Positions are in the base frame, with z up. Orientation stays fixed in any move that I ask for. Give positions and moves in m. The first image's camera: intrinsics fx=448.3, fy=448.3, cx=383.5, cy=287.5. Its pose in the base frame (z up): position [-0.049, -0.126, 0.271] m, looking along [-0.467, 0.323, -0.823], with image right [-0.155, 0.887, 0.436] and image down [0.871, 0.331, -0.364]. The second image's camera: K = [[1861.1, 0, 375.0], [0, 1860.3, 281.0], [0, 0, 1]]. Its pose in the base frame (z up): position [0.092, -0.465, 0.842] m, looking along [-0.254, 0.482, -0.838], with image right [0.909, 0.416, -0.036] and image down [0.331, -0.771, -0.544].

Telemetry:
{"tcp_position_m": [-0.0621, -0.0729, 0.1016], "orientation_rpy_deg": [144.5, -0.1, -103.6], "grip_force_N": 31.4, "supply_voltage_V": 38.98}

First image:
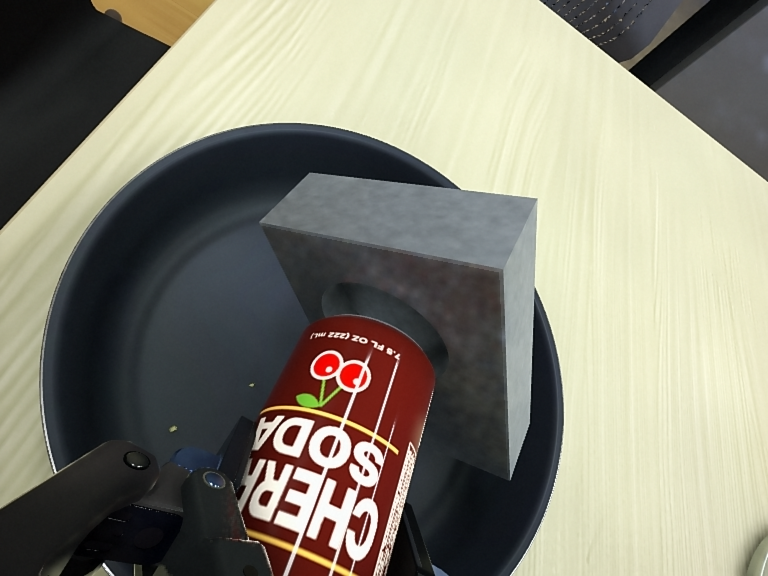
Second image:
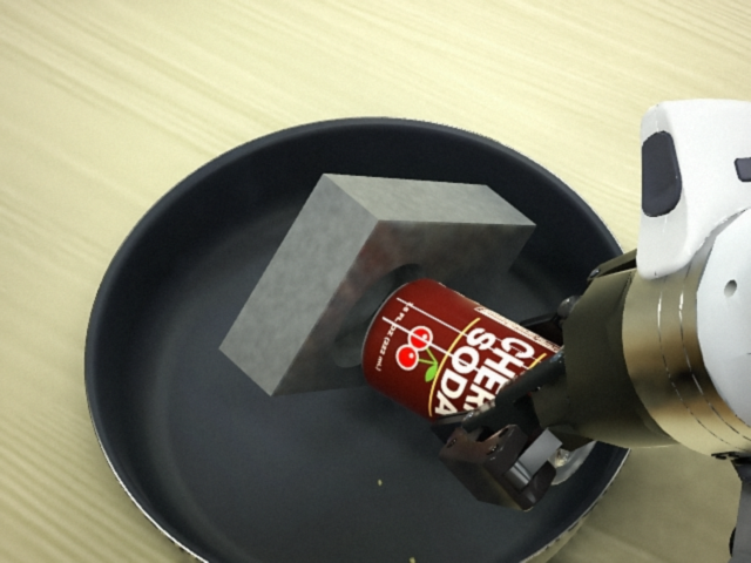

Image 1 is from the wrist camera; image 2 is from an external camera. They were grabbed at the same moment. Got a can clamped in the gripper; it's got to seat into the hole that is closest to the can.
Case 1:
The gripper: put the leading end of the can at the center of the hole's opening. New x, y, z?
[-0.0708, -0.0701, 0.1041]
